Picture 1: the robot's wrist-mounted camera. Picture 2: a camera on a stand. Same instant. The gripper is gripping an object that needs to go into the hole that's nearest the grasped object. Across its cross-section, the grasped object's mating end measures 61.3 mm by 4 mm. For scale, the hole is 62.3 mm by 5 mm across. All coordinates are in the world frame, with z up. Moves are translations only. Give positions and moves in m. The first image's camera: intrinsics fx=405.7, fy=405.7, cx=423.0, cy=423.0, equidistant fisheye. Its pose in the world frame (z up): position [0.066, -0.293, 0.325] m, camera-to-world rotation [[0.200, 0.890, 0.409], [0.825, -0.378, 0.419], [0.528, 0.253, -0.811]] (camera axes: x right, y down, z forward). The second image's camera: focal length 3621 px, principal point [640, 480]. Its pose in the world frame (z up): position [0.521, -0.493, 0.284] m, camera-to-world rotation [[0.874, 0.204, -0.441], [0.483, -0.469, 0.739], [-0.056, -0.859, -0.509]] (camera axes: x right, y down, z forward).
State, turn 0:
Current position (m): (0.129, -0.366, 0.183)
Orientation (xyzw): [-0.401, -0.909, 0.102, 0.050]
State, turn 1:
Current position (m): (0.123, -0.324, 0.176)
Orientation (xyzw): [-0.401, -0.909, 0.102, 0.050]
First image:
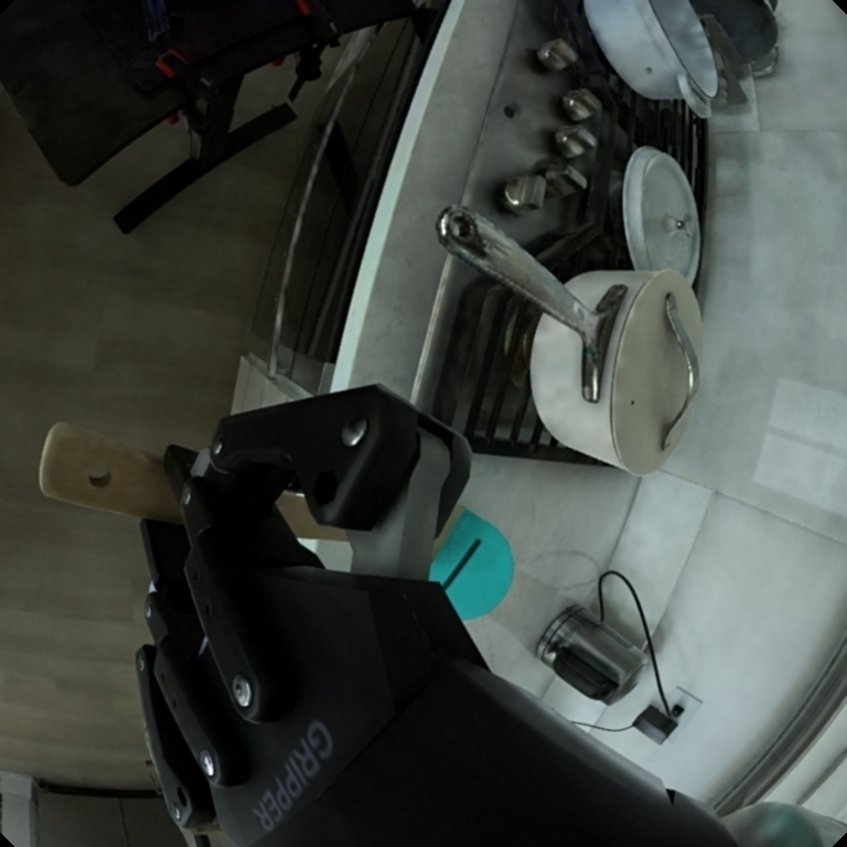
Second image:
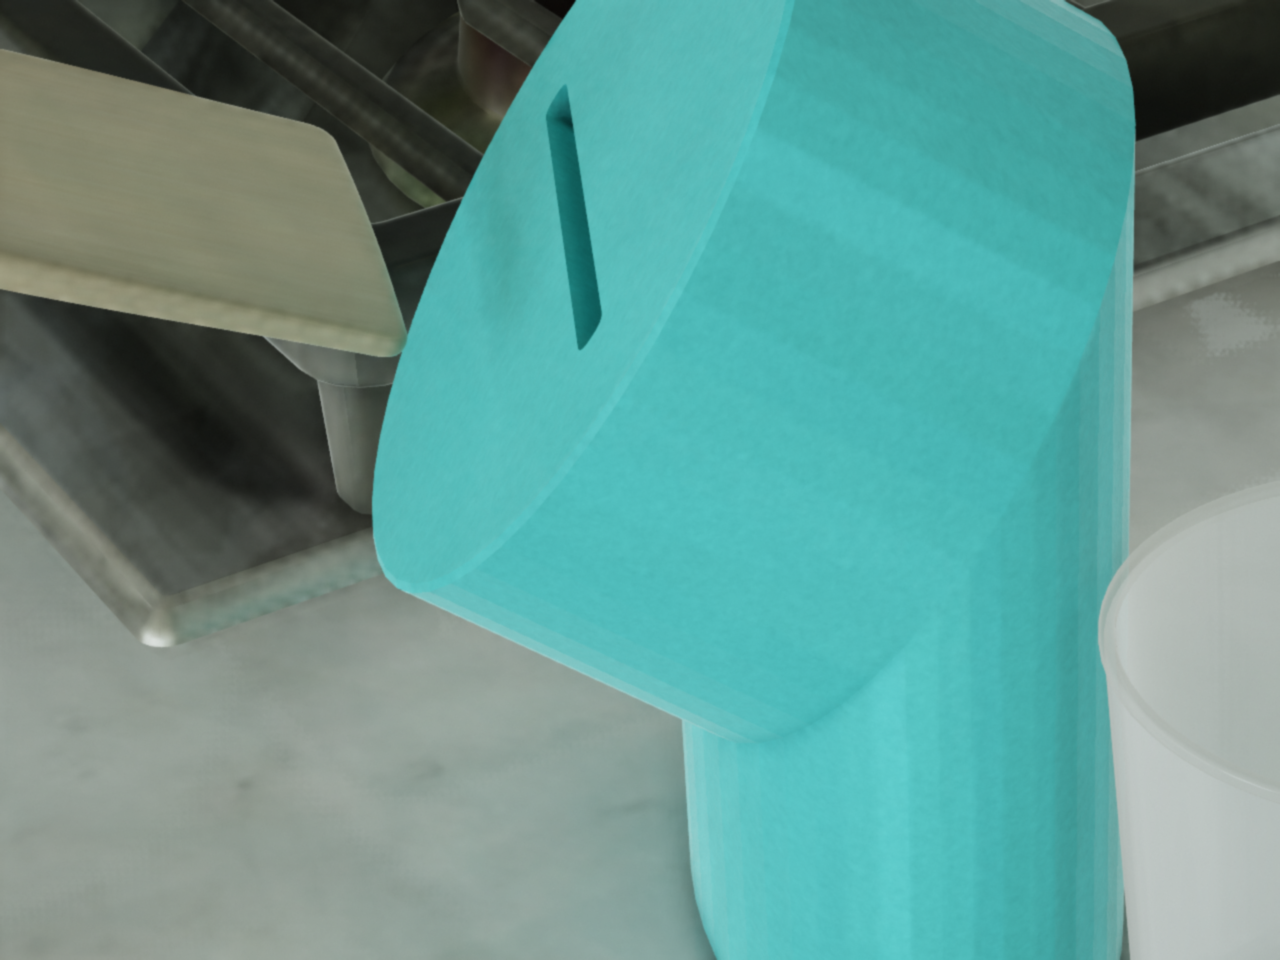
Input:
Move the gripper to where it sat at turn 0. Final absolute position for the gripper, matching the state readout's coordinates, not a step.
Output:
(0.129, -0.366, 0.183)
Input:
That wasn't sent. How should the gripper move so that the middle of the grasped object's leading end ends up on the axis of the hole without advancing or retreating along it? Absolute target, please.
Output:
(0.144, -0.333, 0.195)
